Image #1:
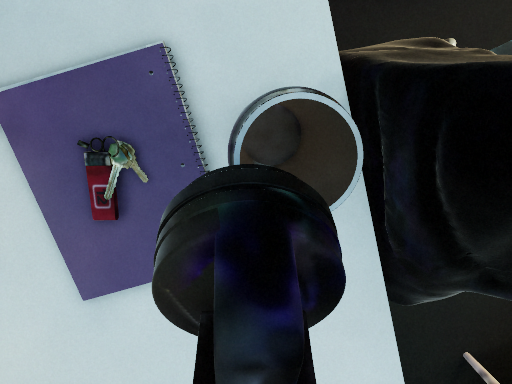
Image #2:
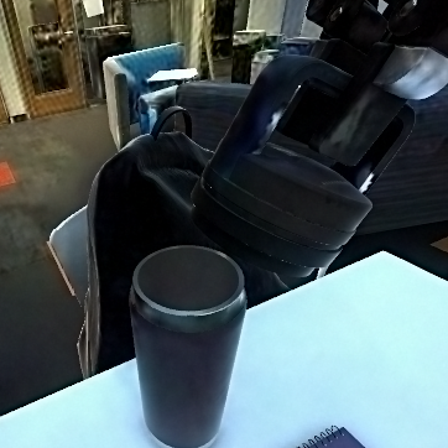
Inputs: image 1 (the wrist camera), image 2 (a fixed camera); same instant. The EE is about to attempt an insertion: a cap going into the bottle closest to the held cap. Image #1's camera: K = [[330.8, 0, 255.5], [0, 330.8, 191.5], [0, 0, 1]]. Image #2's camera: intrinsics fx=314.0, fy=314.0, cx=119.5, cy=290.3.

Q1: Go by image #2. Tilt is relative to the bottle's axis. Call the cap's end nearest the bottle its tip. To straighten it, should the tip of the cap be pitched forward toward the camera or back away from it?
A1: The tip should be pitched back away from the camera.
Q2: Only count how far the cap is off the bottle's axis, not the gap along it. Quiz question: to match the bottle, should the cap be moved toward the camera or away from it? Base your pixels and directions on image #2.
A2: Away from it
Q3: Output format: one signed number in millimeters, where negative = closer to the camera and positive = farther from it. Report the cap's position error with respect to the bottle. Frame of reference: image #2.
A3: -19.2
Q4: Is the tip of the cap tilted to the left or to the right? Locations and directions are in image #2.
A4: The tip is tilted to the left.
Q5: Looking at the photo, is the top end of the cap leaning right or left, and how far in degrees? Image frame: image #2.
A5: Right, 22°
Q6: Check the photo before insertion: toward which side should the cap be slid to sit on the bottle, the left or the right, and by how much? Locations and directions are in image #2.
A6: The left, 34.4 mm
